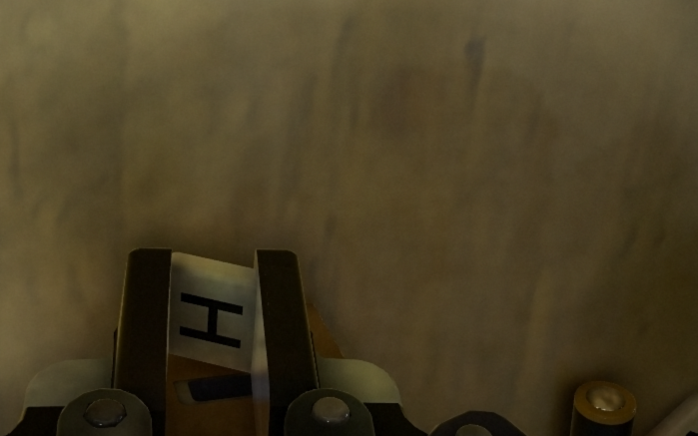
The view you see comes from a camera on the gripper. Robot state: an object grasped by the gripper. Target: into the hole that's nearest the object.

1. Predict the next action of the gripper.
Tilt the object's rear end 4 degrees farther from the camera, pivoting on its leading end. Twist it 32 degrees counterclockwise, as seen from its rear end. Shift the object 6.4 mm right. Then push it straight in.

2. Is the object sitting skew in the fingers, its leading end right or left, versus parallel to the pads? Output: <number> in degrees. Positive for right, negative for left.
0

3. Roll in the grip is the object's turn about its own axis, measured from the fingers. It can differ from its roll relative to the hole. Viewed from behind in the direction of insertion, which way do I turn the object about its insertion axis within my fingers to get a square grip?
Anticlockwise

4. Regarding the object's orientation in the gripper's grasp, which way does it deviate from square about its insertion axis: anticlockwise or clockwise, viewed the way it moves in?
Clockwise

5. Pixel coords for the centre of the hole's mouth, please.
(246, 385)

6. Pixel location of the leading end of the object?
(212, 358)

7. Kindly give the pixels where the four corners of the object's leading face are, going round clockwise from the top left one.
(167, 338), (266, 362), (258, 378), (157, 353)

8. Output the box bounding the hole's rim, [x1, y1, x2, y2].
[186, 369, 305, 402]

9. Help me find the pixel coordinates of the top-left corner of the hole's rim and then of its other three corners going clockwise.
(186, 382), (295, 369), (305, 388), (193, 402)

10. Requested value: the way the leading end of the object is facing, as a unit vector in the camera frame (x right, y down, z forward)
[-0.09, 0.90, 0.43]

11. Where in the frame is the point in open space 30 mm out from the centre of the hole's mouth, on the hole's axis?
(255, 238)

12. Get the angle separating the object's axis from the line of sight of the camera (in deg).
52

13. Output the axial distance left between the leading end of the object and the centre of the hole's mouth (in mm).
5.5

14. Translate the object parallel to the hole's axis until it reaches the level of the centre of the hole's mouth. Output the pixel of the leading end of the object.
(210, 383)

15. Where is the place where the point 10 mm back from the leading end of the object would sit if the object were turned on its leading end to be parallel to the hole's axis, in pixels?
(214, 309)
